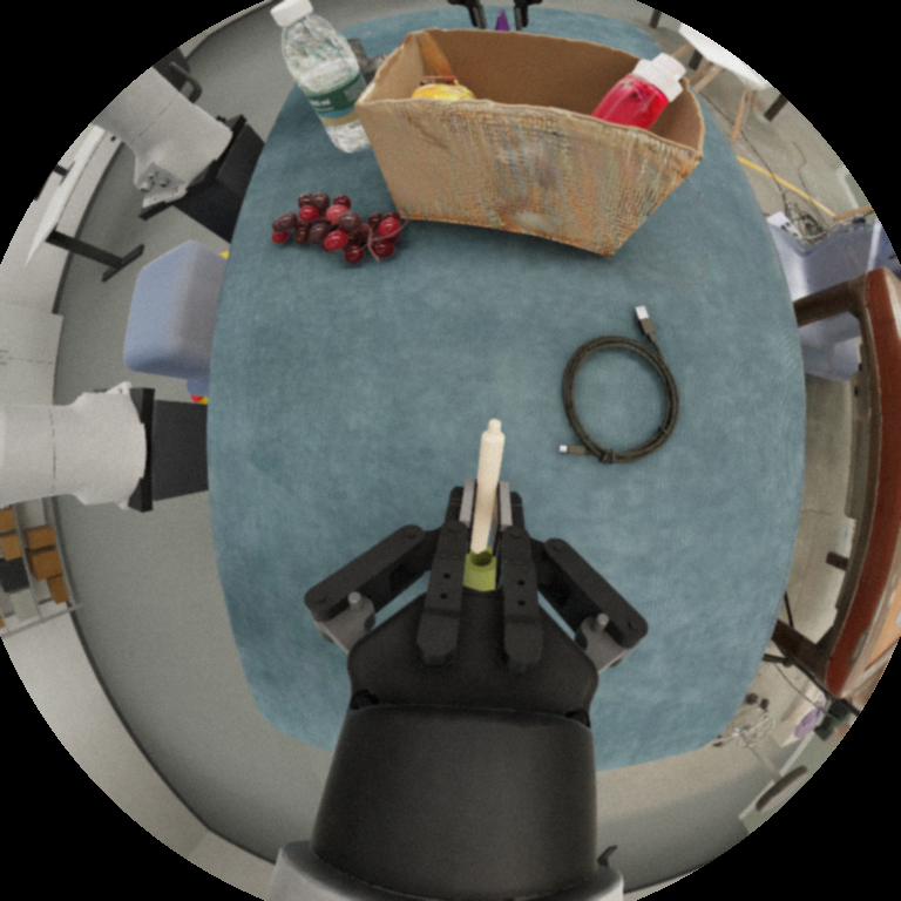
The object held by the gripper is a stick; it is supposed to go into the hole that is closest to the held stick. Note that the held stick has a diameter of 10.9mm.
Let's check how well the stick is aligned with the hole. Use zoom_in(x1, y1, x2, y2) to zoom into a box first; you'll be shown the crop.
zoom_in(410, 480, 530, 600)
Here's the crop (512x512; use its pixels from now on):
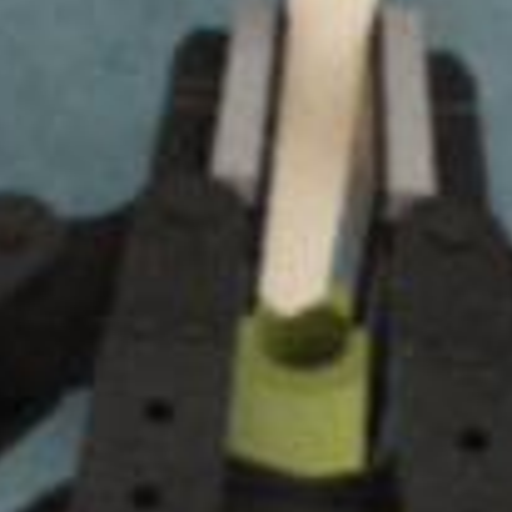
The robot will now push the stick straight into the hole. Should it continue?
Not yet. Swing the stick's tail end 4 deg left and 7 deg farther from the camera, pivoting on its leading end. Move the stick 2.9 mm right and 3.3 mm farther from the camera. Then guide it straight in.
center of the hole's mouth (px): (304, 334)
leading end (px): (286, 307)
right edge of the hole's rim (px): (352, 335)
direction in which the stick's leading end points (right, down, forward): [-0.03, 0.80, 0.60]
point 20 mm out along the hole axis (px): (307, 246)
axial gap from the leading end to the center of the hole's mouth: 9.8 mm
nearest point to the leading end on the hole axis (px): (305, 292)
